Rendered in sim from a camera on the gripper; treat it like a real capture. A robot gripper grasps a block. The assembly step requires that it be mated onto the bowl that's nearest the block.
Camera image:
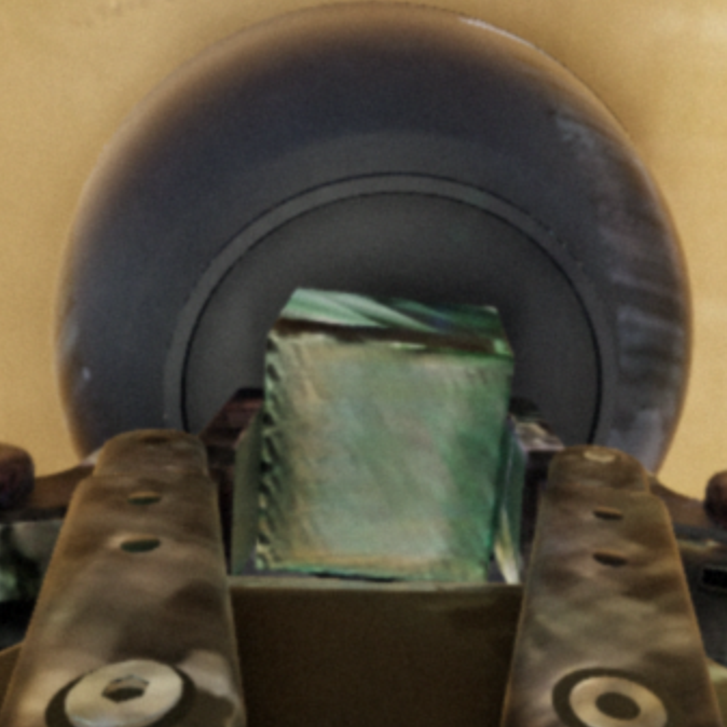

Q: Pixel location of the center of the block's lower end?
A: (389, 399)

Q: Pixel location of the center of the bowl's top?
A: (404, 398)

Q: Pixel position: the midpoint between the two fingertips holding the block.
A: (382, 444)

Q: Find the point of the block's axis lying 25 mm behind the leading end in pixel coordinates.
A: (385, 453)

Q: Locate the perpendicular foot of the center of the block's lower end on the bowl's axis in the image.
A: (408, 414)

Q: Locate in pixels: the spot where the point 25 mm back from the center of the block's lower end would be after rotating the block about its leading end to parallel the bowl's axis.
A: (399, 450)

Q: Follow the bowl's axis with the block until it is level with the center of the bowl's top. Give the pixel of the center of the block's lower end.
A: (387, 383)

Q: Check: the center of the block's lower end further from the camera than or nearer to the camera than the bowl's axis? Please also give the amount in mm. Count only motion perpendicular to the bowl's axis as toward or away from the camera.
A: nearer, 3.8 mm

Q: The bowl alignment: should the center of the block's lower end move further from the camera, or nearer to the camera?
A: further

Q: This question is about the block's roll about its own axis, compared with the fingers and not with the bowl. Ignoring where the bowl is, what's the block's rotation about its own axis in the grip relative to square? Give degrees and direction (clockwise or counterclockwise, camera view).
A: 2° clockwise

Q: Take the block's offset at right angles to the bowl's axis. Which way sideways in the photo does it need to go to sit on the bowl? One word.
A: right

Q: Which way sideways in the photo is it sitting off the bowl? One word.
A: left

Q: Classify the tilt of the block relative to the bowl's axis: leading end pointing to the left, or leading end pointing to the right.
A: right

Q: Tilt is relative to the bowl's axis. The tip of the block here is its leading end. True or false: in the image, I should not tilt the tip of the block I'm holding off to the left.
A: False

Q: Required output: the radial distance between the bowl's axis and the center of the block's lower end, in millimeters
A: 4.8 mm
